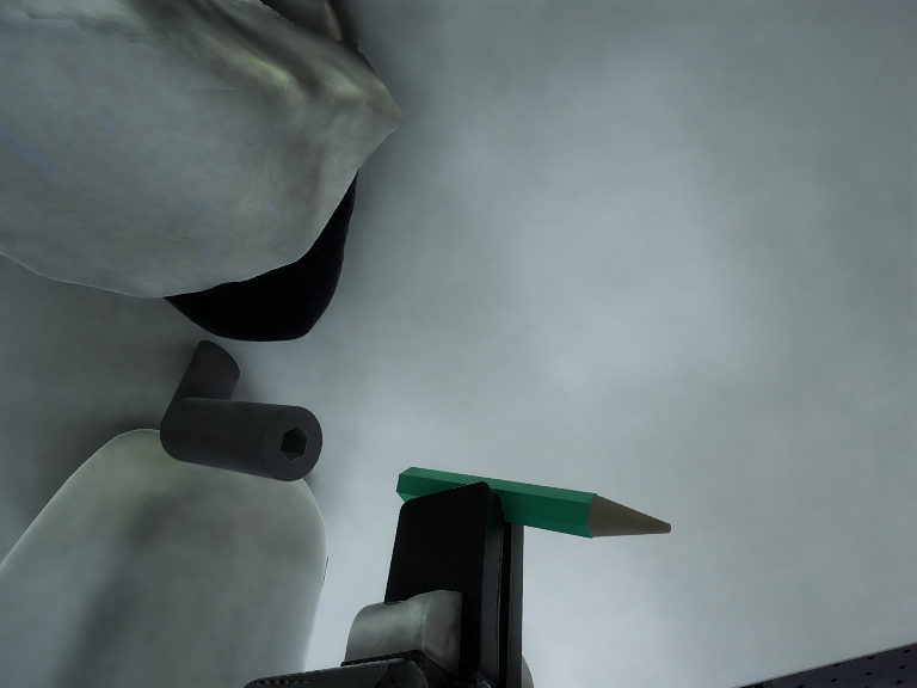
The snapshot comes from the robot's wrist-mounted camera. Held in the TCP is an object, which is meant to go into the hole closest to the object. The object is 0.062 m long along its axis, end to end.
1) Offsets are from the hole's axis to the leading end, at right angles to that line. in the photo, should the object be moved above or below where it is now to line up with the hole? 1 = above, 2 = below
1

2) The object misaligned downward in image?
Yes

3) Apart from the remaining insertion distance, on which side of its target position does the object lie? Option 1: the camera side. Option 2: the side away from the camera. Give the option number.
2

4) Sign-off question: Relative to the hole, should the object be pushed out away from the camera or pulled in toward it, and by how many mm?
In toward the camera, 6.6 mm
